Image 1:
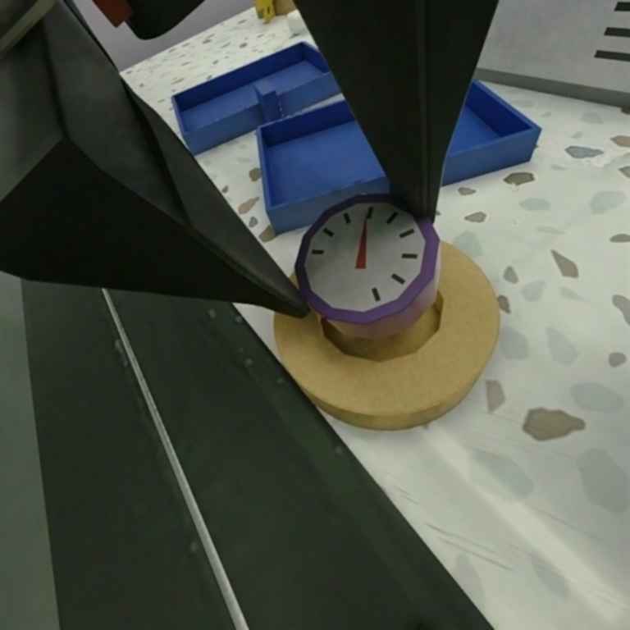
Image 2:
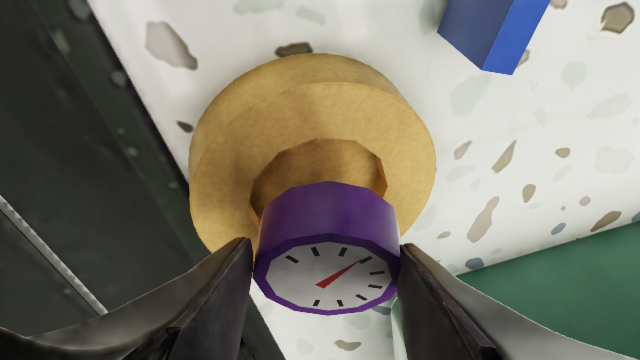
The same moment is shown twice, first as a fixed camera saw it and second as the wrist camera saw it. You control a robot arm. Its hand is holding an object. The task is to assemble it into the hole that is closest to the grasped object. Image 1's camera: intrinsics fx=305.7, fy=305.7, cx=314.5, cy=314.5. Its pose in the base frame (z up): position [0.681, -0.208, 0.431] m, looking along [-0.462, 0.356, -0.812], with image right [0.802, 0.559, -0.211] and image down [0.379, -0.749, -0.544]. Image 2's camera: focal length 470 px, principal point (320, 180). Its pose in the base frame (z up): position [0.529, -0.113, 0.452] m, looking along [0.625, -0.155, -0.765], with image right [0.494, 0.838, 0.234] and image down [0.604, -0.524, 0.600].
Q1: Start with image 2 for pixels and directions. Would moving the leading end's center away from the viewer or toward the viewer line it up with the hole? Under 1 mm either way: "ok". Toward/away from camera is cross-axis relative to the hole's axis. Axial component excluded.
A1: ok
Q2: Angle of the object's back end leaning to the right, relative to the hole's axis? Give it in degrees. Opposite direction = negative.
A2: -16
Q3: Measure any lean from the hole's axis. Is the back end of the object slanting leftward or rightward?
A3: It slants leftward.
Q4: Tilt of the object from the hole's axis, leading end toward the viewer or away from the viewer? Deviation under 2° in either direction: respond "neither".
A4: Toward
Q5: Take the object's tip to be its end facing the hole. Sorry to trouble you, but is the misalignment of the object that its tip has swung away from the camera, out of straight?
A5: No
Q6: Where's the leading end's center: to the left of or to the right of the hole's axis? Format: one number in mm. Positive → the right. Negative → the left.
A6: -0.6
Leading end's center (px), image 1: (372, 279)
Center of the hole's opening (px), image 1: (377, 304)
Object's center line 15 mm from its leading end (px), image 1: (364, 261)
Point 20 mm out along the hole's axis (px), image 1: (374, 273)
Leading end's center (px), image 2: (328, 228)
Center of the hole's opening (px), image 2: (319, 197)
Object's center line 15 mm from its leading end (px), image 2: (328, 265)
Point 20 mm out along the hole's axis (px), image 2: (333, 235)
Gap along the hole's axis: 16.6 mm
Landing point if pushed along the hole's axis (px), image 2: (317, 197)
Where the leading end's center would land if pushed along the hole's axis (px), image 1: (375, 304)
